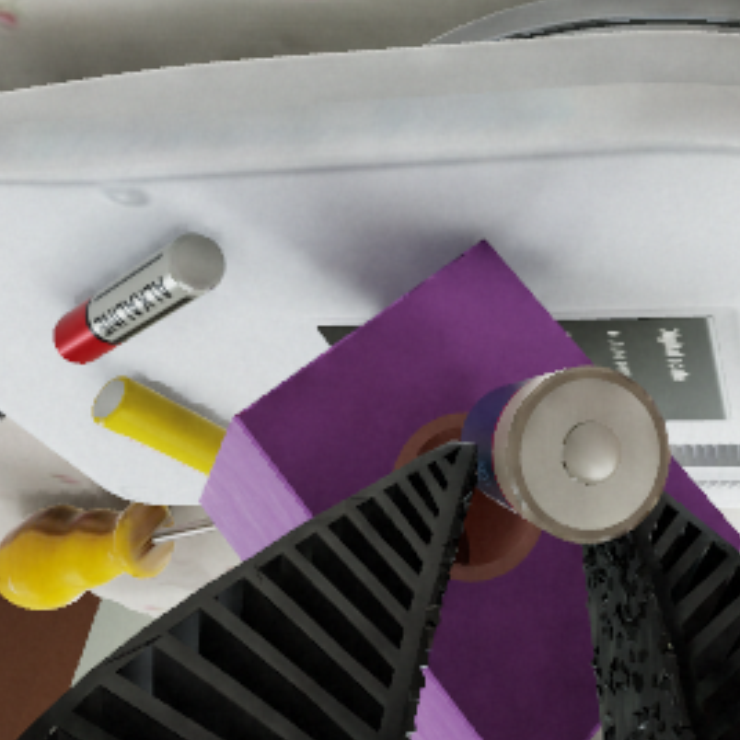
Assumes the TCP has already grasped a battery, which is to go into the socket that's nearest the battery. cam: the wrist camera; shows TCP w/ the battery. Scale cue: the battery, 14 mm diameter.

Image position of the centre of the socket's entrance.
(470, 493)

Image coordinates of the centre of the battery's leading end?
(516, 442)

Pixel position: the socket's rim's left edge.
(404, 484)

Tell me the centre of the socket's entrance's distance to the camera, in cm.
16.5 cm

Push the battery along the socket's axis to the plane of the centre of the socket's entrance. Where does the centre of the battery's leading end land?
(468, 491)

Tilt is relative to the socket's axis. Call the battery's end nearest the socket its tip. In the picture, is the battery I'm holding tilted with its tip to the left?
No

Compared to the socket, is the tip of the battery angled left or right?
Right.

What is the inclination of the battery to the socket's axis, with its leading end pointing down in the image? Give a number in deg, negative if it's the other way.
-21

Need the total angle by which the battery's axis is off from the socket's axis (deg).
23°
